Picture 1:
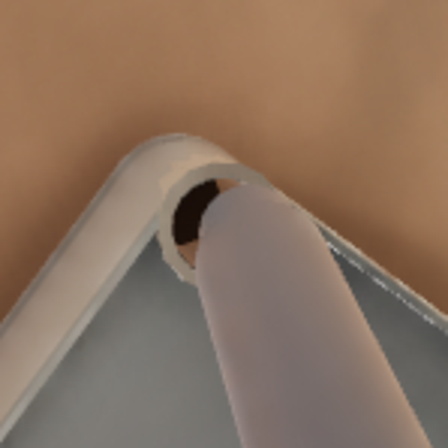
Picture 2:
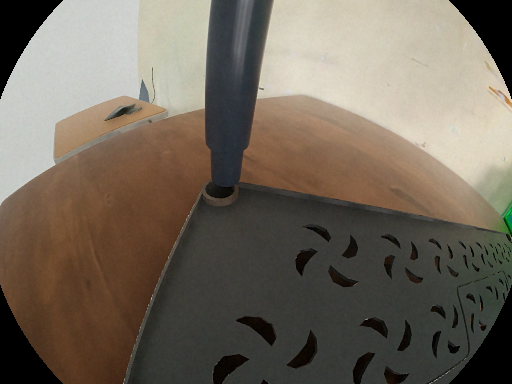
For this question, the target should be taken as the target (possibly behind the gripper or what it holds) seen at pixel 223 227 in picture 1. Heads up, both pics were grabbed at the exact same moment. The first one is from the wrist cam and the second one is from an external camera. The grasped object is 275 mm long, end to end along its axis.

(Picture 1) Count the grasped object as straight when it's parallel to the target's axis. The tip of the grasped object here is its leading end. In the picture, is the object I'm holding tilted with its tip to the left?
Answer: No
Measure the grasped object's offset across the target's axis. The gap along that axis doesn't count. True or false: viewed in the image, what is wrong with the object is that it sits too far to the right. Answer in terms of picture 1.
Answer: True
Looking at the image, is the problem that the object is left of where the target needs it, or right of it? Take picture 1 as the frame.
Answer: It's right of it.
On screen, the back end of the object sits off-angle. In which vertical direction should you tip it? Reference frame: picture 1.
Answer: Up
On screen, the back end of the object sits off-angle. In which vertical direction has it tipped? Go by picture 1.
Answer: Down
